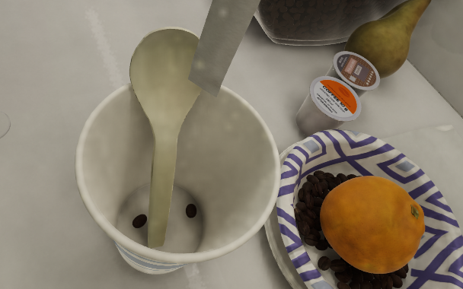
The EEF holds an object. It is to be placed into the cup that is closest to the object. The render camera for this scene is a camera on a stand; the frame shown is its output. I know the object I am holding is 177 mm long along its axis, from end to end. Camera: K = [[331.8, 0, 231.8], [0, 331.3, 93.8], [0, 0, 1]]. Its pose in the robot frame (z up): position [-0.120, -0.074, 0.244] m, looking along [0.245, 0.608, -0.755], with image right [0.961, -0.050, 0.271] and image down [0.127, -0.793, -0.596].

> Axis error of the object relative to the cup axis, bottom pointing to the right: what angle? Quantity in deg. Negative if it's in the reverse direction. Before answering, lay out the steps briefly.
Bottom at x=201, y=88
30 mm back along its center line: x=226, y=28
If it were straight, that would be at x=221, y=28
The difference has a component of 4.5 px to the right
At about 3.29 px/mm, that's 4.5 / 3.29 = 1.4 mm
Its top leans asin(1.4 / 30) = 3° that way, so its bottom points to the left
Final answer: -3
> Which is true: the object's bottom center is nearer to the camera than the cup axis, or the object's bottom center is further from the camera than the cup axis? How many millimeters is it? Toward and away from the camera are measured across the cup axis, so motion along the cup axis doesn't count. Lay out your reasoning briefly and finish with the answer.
Bottom at x=201, y=88, cup at x=186, y=151
Gap along the axis ≈ 34.9 mm
Pushed straight in, it lands at x=186, y=135
Its miss has a component of 15.1 px further from the camera
Scale that way ≈ 1.97 px/mm
Offset = 15.1 / 1.97 = 7.7 mm
Final answer: further, 7.7 mm
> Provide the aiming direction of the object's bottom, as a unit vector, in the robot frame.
[-0.05, 0.00, -1.00]
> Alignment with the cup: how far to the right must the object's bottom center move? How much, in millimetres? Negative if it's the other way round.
2.4
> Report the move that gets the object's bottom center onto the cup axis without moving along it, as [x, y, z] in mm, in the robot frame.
[0.4, -8.0, 0.0]
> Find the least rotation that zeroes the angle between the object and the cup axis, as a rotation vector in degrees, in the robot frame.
[0, -3, 0]
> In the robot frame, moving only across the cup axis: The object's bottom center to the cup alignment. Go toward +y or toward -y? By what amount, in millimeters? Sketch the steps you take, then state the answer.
Move to the right ≈ 2.4 mm, along [0.97, -0.25, 0.00]
Move further from the camera ≈ -7.7 mm, along [0.25, 0.97, 0.00]
y: 2.4 × -0.25 + -7.7 × 0.97 = -8.1 mm
Final answer: -y, 8.1 mm
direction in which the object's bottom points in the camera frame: [-0.32, 0.59, 0.74]
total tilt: 3 degrees
